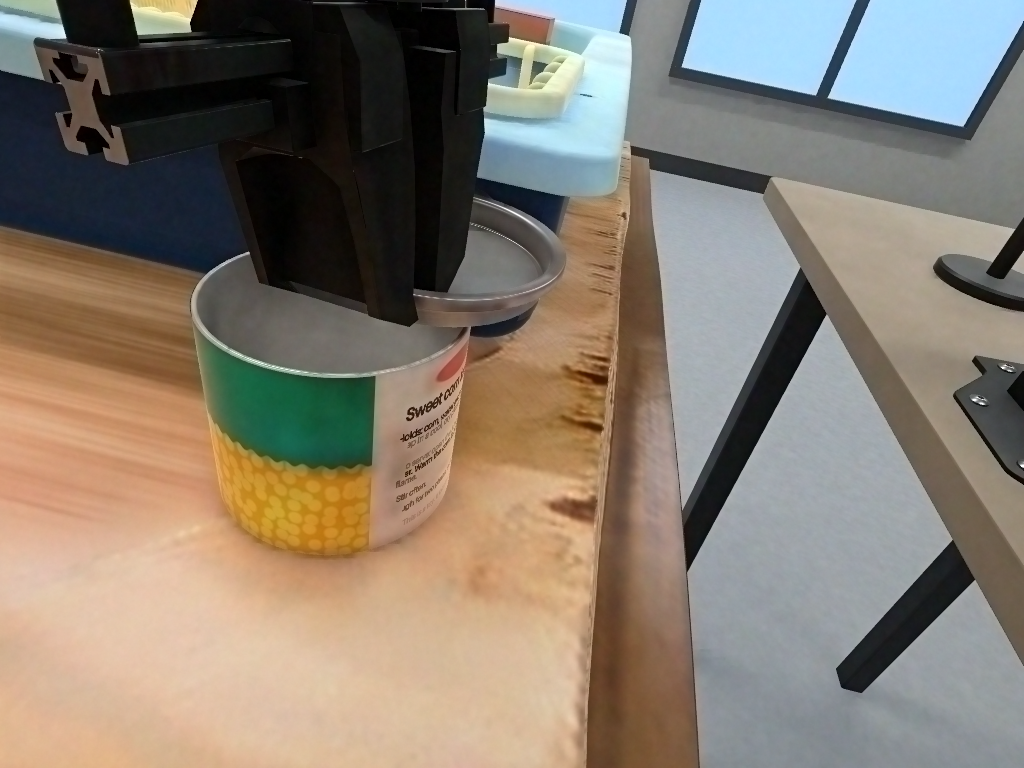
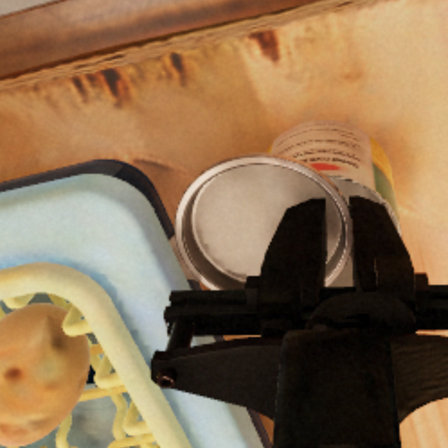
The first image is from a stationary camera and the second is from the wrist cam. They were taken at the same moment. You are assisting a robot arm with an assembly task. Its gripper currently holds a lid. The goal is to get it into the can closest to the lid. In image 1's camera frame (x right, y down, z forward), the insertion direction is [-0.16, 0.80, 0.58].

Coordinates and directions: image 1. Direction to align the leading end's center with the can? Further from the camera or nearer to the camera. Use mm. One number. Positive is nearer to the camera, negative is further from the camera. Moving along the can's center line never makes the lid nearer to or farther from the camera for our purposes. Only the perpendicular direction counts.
10
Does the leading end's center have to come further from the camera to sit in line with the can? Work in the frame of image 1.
no
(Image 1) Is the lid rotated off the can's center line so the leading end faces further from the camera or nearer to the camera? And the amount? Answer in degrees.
1° further
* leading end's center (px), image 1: (433, 266)
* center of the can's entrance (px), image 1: (339, 297)
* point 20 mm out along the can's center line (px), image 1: (339, 211)
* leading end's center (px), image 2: (267, 223)
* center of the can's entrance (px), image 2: (323, 244)
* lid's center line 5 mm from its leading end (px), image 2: (265, 230)
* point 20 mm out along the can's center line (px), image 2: (321, 276)
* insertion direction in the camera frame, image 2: [-0.02, -0.46, 0.89]
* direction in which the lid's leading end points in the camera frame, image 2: [-0.02, -0.44, 0.90]
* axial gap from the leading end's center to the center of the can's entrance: 5 mm
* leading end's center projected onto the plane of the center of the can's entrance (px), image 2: (268, 217)
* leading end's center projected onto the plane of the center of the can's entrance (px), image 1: (431, 283)
